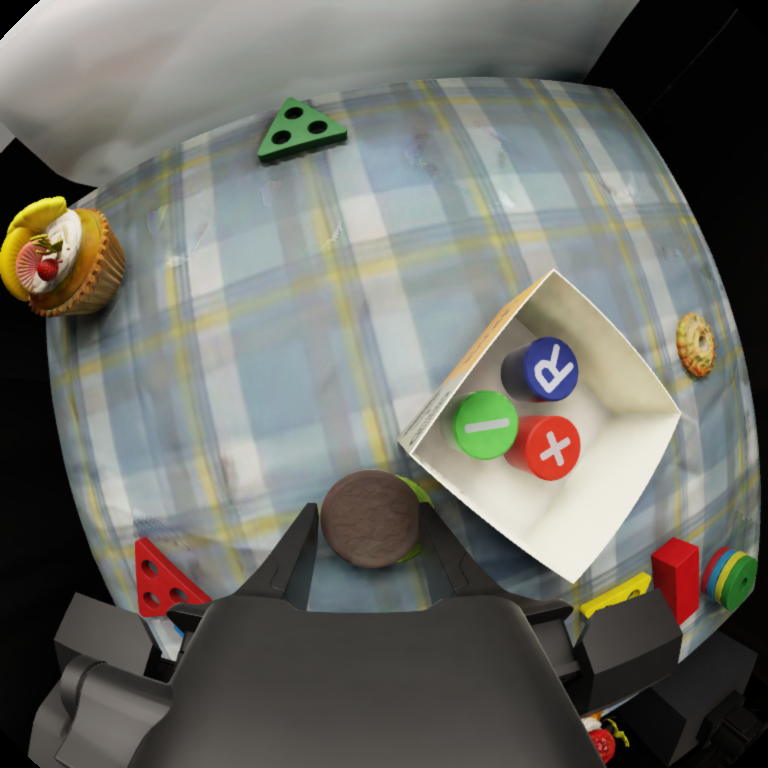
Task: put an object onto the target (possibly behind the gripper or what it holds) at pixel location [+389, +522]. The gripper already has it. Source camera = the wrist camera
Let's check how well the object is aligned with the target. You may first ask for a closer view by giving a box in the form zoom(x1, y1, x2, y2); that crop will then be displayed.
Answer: zoom(280, 440, 480, 640)
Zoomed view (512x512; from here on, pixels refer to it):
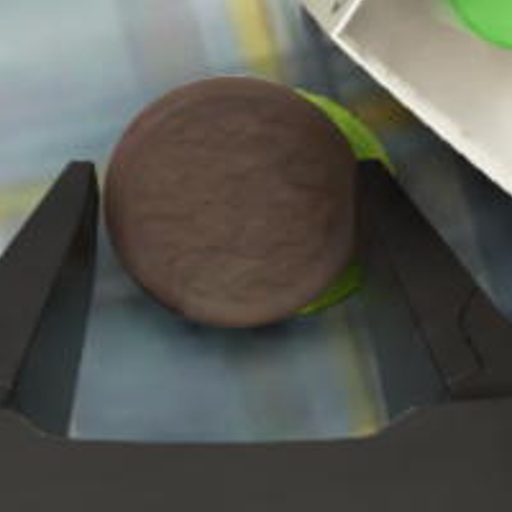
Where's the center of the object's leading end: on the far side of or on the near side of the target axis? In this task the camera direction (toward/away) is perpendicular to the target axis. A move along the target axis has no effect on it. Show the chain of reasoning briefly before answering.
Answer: Leading end at (234, 199), target at (281, 210)
Gap along the axis ≈ 5.4 mm
Pushed straight on, it lands at (234, 190)
Its miss has a component of 24.7 px to the near side
Scale that way ≈ 5.11 px/mm
Offset = 24.7 / 5.11 = 4.8 mm
Final answer: Near side
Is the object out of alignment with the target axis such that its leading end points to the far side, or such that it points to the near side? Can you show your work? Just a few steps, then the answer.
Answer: Leading end at (234, 199)
10 mm back along its center line: (234, 209)
If it were straight, that would be at (234, 217)
The difference has a component of 7.5 px to the near side
At about 5.61 px/mm, that's 7.5 / 5.61 = 1.3 mm
Its rear end leans asin(1.3 / 10) = 7° that way, so its leading end points to the far side
Final answer: Far side
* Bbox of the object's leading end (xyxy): [107, 74, 360, 317]
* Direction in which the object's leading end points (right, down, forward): [-0.04, 0.20, 0.98]
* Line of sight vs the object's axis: 10°
